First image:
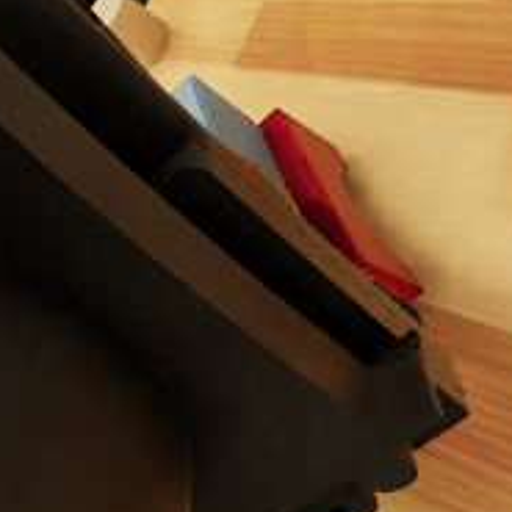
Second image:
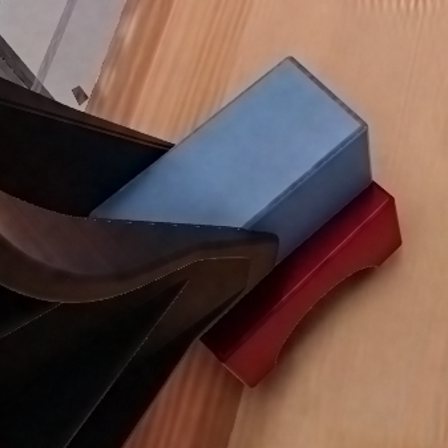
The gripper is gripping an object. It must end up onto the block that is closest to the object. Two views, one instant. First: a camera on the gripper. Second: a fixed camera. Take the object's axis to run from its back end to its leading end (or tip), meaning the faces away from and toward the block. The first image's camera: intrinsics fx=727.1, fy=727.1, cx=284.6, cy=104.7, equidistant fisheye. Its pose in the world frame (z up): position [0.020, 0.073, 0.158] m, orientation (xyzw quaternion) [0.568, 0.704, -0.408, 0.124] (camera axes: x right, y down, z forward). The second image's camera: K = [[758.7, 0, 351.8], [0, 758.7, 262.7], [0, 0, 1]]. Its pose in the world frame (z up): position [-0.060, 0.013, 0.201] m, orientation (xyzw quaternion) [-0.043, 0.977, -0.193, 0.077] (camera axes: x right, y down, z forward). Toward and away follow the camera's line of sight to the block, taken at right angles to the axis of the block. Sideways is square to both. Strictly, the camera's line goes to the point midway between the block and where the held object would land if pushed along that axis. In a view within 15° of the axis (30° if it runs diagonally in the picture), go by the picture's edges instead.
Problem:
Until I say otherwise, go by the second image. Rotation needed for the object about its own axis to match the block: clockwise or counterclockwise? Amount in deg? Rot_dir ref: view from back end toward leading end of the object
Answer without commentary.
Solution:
Counterclockwise, 2 degrees
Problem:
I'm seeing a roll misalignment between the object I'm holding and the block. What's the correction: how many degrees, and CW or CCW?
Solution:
2° CCW
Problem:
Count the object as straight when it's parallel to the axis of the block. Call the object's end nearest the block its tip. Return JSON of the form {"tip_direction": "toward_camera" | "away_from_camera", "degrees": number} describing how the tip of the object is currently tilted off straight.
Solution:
{"tip_direction": "away_from_camera", "degrees": 3}
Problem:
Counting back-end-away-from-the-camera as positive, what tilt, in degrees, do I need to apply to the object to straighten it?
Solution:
3 degrees
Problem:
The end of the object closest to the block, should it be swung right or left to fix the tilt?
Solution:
It should be swung right.
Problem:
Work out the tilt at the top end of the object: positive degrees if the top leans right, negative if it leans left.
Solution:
+3°
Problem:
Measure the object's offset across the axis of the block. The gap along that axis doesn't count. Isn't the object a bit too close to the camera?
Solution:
No
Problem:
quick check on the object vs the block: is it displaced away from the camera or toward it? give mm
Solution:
away from the camera, 6.9 mm
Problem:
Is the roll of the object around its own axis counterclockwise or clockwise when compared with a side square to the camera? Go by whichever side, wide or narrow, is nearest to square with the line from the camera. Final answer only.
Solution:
Counterclockwise
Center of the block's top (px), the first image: (274,212)
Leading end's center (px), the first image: (250,227)
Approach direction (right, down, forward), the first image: [0.64, 0.43, 0.64]
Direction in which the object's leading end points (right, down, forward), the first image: [0.60, 0.49, 0.63]
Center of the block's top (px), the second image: (272,241)
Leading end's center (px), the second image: (252,221)
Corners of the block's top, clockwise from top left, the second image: (147,285), (318,131), (397,197), (221,364)
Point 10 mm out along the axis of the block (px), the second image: (263,224)
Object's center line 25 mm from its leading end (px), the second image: (231,175)
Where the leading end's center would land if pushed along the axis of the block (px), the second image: (254,224)
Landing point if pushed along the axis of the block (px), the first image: (255,229)
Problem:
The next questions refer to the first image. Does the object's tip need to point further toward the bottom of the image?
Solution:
No
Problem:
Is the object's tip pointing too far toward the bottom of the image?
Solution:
Yes
